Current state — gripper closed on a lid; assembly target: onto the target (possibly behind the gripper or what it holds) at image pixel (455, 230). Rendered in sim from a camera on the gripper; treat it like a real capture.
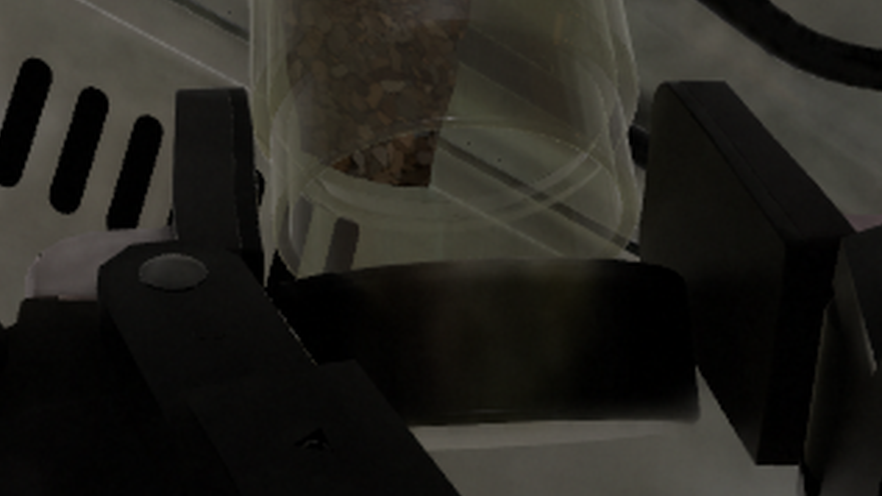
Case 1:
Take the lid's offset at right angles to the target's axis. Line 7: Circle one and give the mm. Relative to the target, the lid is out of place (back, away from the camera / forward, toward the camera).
Forward, toward the camera, 4.4 mm
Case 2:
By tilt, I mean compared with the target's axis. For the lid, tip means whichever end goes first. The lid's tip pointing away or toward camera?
toward
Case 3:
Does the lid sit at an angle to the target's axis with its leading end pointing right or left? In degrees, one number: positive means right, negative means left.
1
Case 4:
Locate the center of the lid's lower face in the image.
(456, 292)
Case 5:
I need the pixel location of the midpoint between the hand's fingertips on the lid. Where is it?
(439, 168)
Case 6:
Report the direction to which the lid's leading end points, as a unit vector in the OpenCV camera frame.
[-0.04, -0.96, 0.27]
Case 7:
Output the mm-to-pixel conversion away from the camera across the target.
5.2
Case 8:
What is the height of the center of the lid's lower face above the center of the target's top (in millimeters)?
10.1 mm
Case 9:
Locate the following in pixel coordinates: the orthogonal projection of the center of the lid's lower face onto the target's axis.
(463, 314)
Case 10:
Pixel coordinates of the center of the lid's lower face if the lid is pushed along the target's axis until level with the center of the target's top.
(448, 207)
